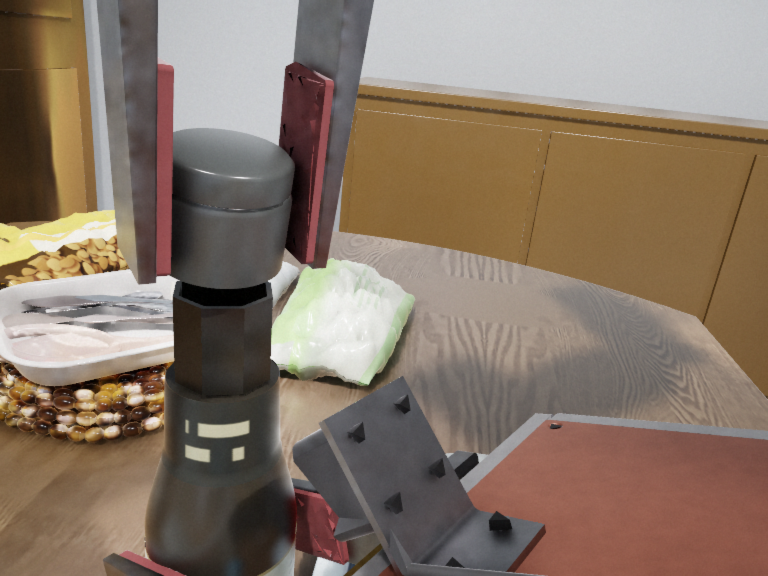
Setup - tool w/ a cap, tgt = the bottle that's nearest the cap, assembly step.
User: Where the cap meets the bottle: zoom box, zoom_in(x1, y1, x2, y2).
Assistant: zoom_in(40, 100, 300, 360)
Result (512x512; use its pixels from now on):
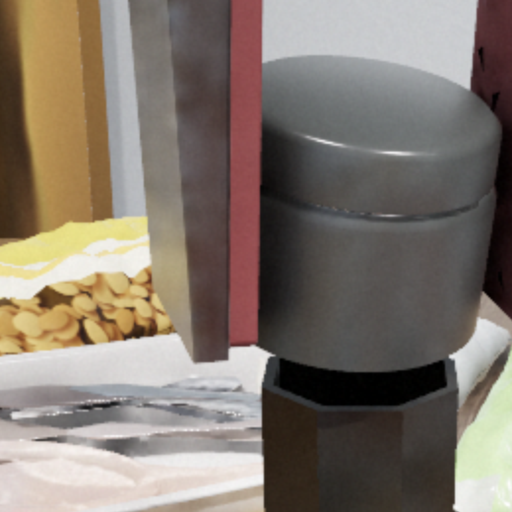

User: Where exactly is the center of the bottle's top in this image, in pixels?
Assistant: [362, 372]

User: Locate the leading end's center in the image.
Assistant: [350, 305]

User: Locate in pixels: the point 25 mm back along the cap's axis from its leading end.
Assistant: [369, 113]

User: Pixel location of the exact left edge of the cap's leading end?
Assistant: [216, 294]

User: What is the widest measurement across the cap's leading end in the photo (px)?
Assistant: 261 px

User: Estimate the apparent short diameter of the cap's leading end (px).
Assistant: 121 px

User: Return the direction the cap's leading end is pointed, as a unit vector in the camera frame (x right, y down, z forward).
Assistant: [-0.21, 0.85, 0.49]

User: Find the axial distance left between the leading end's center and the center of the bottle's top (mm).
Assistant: 10 mm

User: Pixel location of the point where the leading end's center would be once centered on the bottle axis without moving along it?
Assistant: [362, 298]

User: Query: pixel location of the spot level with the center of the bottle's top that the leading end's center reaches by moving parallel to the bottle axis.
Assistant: [350, 379]

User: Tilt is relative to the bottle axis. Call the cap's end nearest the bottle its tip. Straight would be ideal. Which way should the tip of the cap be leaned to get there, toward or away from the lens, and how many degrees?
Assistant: Toward the lens, 10°

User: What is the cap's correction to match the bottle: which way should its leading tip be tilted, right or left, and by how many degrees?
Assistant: Right, 5 degrees

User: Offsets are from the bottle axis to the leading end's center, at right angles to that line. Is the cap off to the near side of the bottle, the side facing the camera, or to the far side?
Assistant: near

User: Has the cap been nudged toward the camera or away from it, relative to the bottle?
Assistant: Toward it
